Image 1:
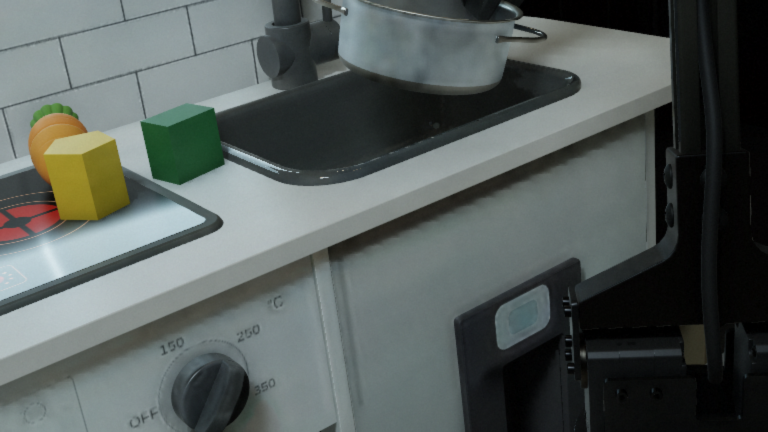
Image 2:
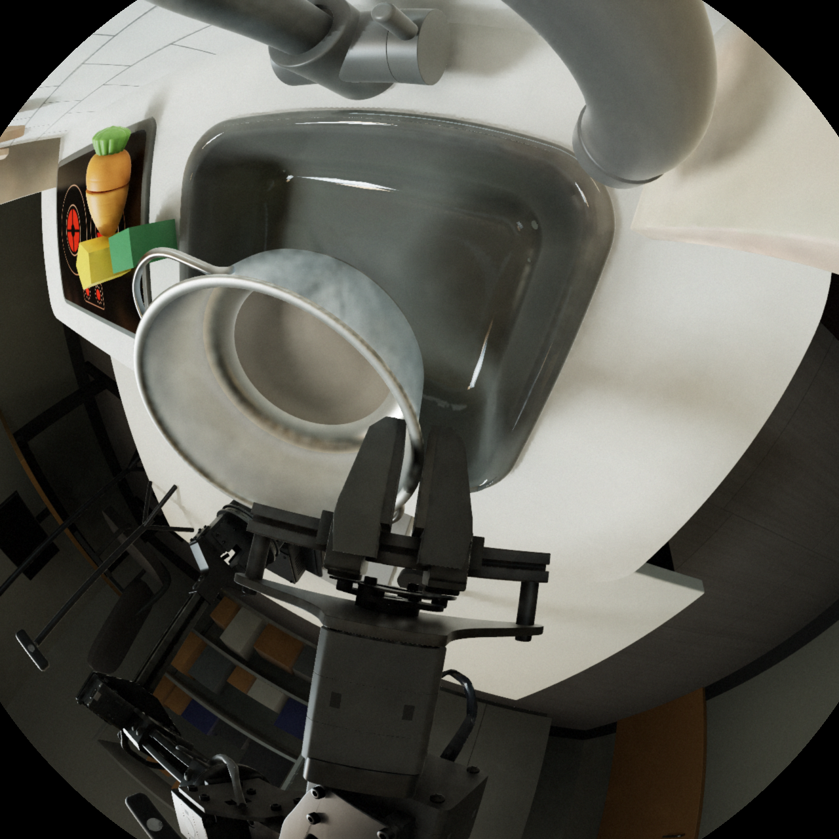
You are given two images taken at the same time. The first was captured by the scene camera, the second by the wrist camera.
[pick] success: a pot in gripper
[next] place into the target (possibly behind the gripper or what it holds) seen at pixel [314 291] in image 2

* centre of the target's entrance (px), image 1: (383, 101)
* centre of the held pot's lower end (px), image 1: (418, 74)
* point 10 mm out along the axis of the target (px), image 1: (381, 87)
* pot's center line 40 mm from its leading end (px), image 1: (427, 15)
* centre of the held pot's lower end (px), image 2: (308, 358)
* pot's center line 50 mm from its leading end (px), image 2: (259, 433)
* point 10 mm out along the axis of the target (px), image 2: (302, 295)
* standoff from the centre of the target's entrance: 19.7 mm
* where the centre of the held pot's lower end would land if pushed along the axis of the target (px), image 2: (330, 345)
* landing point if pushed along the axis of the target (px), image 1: (421, 102)
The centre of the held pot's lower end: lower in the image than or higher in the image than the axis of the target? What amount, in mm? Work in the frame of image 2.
lower, 28.4 mm
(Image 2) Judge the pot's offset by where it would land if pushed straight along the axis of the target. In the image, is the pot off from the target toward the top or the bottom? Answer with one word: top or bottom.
bottom
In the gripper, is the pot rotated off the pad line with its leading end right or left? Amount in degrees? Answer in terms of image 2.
right, 1 degree
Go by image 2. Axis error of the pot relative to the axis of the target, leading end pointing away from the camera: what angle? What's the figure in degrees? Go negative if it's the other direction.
6
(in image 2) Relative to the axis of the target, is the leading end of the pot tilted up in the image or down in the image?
up
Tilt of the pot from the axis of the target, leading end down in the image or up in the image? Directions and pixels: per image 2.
up
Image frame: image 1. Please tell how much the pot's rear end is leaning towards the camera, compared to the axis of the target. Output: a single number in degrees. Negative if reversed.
-1
